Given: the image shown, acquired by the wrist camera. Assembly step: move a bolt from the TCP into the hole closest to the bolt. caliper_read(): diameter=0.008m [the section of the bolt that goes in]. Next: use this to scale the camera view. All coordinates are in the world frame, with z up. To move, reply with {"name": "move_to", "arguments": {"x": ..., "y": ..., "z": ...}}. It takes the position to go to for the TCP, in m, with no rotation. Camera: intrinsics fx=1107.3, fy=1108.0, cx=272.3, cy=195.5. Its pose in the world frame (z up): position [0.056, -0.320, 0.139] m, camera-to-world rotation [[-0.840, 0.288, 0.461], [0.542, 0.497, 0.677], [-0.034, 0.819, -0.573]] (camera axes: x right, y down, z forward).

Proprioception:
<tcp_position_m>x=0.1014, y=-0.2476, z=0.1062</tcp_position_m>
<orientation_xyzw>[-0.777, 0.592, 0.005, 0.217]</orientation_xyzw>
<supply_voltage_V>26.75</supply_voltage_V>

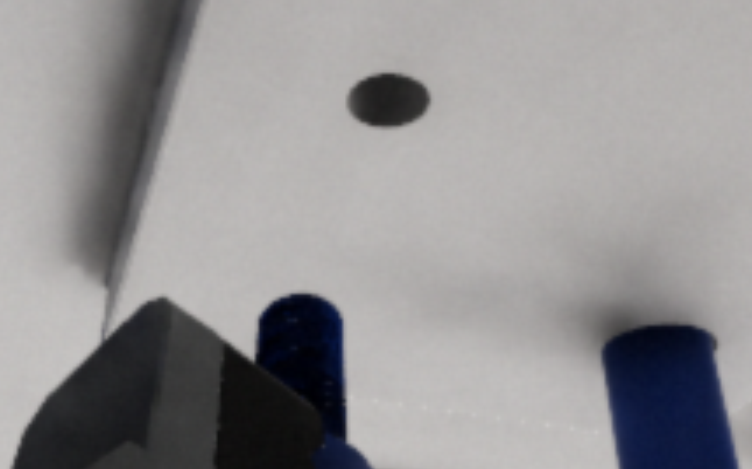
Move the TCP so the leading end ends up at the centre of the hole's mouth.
{"name": "move_to", "arguments": {"x": 0.0946, "y": -0.2414, "z": 0.0772}}
